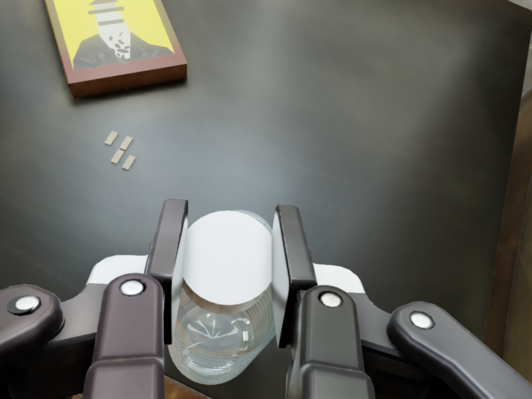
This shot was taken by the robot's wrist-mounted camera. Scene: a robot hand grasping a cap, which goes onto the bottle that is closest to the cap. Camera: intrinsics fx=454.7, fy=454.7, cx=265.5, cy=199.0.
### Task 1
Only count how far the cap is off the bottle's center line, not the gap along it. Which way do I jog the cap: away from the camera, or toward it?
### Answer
away
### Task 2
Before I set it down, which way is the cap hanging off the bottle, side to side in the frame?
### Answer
Left
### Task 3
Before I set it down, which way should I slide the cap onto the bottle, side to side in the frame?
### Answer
Right
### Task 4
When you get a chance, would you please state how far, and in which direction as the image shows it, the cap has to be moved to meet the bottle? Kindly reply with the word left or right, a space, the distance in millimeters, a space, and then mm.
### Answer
right 3 mm
